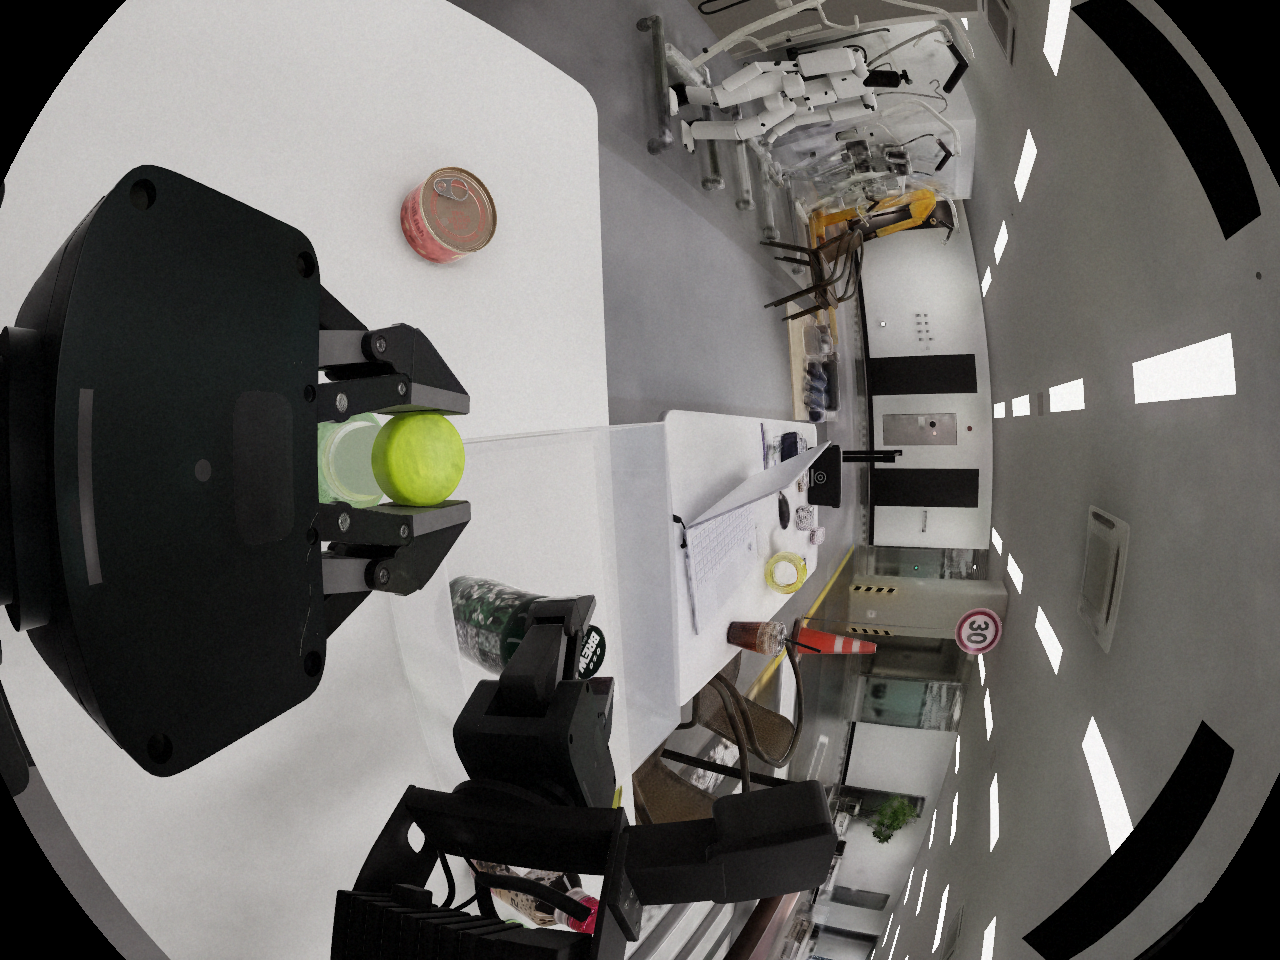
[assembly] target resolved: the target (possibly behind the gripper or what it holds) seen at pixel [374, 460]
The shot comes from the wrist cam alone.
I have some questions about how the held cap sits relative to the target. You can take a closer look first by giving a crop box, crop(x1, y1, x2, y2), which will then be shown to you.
crop(320, 390, 480, 550)
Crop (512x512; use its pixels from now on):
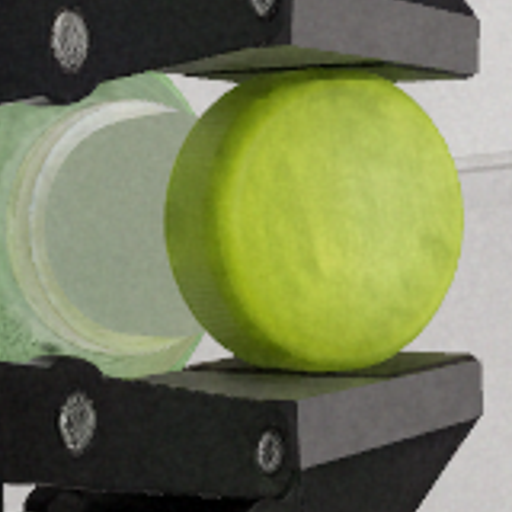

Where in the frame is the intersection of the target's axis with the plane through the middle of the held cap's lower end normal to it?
(278, 219)

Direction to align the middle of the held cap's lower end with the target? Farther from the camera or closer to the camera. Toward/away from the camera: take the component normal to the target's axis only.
closer

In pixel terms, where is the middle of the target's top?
(174, 225)

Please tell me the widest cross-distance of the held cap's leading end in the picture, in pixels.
299 px

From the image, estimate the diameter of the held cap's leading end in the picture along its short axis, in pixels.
252 px

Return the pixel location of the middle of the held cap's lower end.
(294, 220)

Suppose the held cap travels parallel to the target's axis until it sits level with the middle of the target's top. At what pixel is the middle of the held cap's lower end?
(188, 226)

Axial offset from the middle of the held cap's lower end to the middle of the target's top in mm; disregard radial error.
25 mm

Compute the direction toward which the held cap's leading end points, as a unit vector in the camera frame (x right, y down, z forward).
[-0.82, -0.02, 0.57]

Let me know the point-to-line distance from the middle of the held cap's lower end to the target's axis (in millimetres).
2 mm
